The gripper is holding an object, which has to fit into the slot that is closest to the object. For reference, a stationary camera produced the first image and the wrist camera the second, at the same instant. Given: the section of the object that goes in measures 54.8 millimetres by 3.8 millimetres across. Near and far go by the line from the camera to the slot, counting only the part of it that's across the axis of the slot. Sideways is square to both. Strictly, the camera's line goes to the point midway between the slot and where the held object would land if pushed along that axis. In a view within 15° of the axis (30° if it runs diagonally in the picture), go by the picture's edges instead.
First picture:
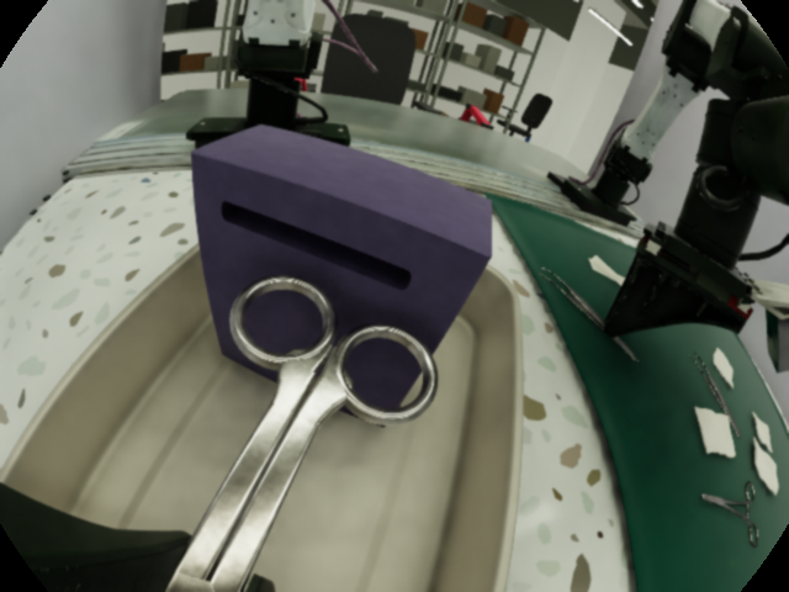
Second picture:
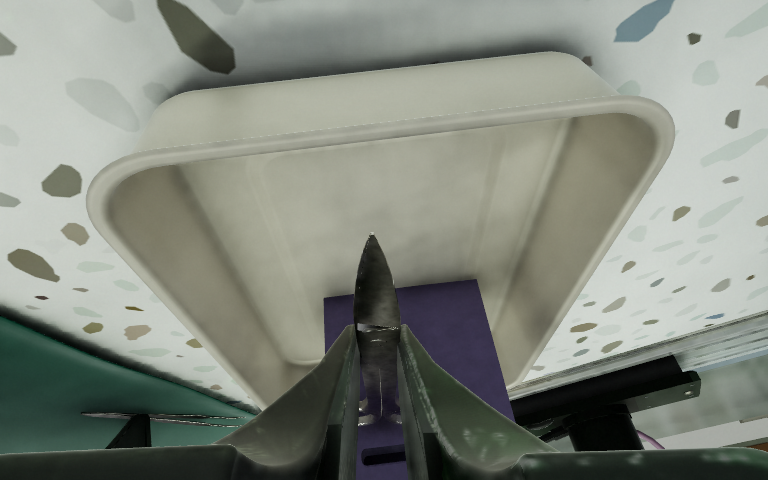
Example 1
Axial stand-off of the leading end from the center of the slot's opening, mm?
2.5 mm

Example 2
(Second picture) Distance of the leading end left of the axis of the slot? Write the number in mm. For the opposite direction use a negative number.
19.3

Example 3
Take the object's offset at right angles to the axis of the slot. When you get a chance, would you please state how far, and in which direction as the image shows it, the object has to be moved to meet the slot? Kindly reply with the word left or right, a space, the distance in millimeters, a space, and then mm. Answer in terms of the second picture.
right 19.3 mm

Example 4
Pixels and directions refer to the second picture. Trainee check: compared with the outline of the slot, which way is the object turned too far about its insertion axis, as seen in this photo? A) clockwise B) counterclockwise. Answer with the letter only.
A

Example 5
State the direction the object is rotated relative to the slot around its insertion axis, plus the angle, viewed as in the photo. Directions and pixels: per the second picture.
clockwise, 5°

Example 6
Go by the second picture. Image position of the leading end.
(382, 422)

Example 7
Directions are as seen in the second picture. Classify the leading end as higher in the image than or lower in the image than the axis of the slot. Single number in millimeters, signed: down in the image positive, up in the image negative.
-10.8

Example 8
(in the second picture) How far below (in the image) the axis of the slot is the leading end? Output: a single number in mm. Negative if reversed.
-10.8

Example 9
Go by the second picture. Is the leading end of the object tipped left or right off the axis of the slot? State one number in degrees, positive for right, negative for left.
-1

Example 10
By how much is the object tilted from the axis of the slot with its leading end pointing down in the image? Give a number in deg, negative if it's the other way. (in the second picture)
0

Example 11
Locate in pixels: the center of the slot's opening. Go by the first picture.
(305, 241)

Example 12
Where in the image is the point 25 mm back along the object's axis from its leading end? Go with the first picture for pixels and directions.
(315, 379)

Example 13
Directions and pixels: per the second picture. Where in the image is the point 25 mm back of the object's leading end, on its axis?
(381, 406)

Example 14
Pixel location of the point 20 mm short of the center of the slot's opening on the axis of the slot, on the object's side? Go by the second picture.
(429, 439)

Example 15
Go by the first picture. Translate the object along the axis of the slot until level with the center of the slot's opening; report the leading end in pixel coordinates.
(359, 301)

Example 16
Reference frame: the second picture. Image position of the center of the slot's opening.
(426, 449)

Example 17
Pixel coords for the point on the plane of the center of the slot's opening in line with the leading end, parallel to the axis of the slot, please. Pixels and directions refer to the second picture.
(382, 424)

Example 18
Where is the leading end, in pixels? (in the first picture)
(356, 307)

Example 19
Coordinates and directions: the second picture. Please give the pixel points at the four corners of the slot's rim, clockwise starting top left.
(360, 449), (489, 433), (493, 449), (361, 466)

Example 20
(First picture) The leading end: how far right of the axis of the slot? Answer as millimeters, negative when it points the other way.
21.2

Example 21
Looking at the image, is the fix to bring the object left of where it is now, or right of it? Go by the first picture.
The fix is to bring it left.
